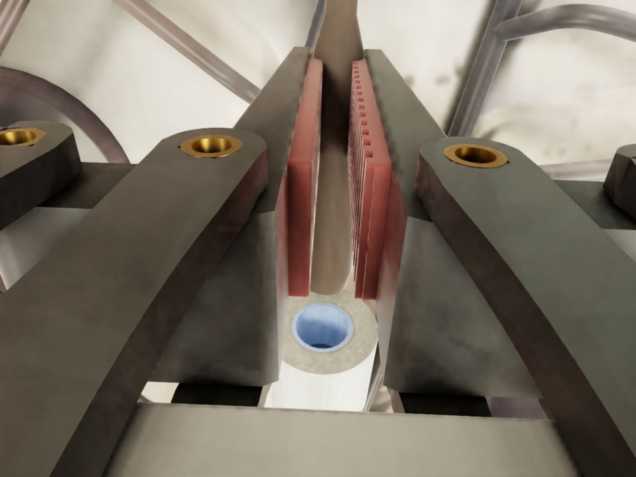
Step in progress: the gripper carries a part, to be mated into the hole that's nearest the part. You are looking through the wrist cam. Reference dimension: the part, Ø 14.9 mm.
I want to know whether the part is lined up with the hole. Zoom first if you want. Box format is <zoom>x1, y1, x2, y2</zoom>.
<zoom>120, 80, 450, 410</zoom>
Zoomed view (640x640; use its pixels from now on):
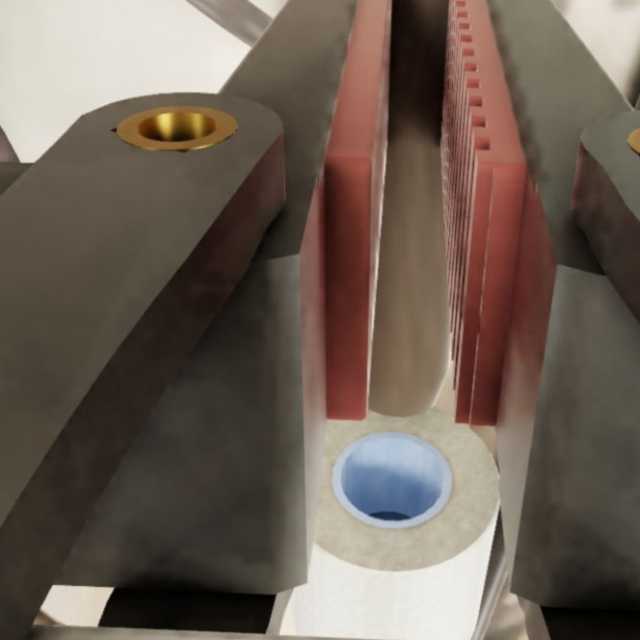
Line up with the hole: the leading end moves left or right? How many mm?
0.0 mm
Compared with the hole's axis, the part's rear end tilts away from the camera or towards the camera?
away
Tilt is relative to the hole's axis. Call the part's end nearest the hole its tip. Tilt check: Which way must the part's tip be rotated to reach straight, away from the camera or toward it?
The tip must be rotated 15° away from the camera.
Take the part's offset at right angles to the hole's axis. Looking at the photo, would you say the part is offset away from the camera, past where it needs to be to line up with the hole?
Yes
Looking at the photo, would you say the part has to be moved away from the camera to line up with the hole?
No
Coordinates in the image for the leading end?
(397,401)
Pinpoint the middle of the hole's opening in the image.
(392,477)
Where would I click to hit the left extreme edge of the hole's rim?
(340,474)
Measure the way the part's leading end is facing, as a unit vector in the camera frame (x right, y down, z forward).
[-0.04, 0.90, 0.44]
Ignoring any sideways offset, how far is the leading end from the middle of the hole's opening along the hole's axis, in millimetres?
16.2 mm
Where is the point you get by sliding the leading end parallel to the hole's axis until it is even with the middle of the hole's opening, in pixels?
(392,468)
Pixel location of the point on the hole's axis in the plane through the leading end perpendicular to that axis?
(396,410)
